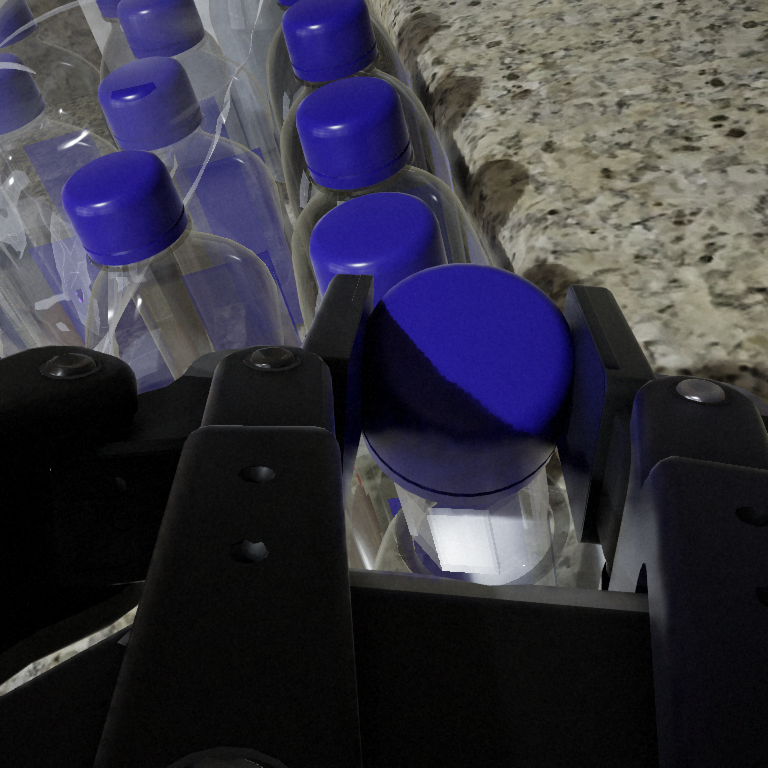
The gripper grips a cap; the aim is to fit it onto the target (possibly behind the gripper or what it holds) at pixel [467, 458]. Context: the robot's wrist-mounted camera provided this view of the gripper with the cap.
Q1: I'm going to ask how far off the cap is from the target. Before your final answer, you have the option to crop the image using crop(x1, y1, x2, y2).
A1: crop(270, 240, 620, 590)
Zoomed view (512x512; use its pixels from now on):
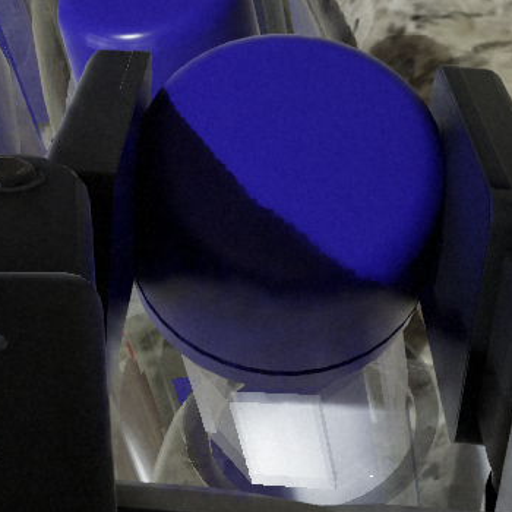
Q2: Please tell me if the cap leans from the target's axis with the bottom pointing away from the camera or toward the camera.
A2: Away
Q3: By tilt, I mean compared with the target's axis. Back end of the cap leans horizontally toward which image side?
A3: Right
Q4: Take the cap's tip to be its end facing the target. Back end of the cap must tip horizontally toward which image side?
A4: Left
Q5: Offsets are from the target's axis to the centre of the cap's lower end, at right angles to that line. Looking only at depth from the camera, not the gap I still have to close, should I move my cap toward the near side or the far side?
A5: Toward the far side.
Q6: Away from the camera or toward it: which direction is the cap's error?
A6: Toward the camera.
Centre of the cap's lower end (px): [276, 253]
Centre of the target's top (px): [288, 319]
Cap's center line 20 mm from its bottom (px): [291, 146]
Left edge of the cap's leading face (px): [131, 272]
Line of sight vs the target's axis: 41°
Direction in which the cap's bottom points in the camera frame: [0.01, 0.52, 0.85]
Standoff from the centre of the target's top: 1.40 cm
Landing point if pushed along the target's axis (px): [295, 337]
